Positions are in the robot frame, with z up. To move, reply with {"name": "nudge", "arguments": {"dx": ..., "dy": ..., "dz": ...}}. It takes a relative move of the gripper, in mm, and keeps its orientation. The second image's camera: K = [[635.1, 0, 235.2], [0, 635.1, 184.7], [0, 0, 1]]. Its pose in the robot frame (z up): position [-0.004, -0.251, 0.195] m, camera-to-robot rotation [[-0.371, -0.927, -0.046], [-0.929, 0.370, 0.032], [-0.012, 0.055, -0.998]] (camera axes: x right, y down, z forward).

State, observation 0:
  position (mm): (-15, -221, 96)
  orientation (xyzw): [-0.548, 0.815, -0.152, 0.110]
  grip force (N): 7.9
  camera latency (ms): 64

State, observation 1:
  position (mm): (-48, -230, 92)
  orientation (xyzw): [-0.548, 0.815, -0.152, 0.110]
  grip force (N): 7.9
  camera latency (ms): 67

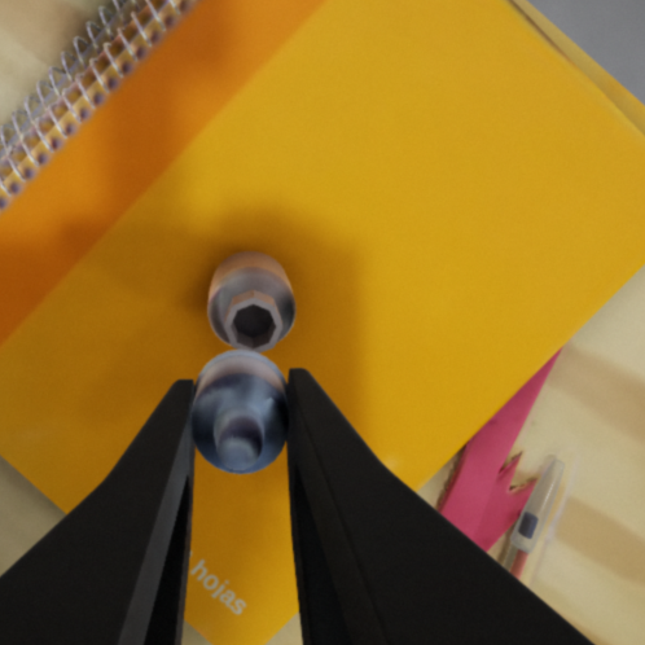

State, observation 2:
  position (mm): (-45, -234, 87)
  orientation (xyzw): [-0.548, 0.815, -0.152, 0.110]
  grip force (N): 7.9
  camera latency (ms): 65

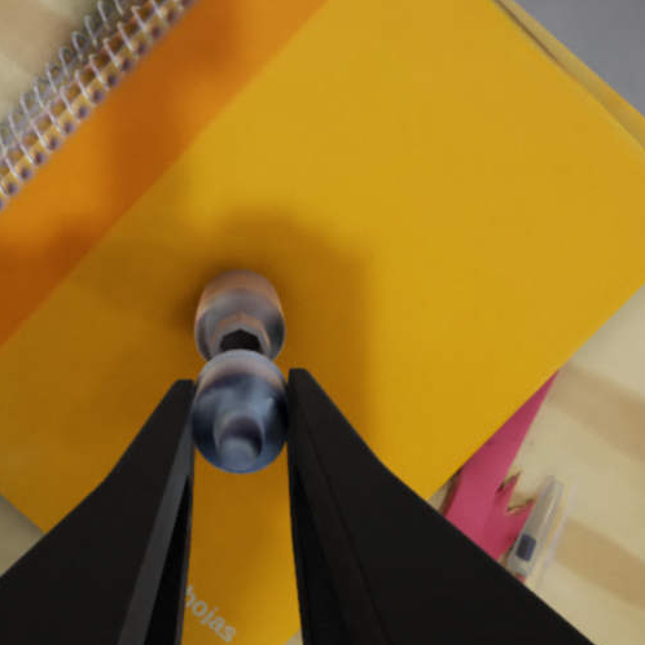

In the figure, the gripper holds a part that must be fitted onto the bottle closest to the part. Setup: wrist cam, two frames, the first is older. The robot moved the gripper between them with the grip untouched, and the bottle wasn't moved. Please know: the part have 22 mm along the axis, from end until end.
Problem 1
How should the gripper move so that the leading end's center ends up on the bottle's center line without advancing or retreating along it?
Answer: {"name": "nudge", "arguments": {"dx": 1, "dy": 0, "dz": 0}}
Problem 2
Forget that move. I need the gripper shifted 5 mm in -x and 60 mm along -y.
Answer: {"name": "nudge", "arguments": {"dx": -5, "dy": -60, "dz": 0}}
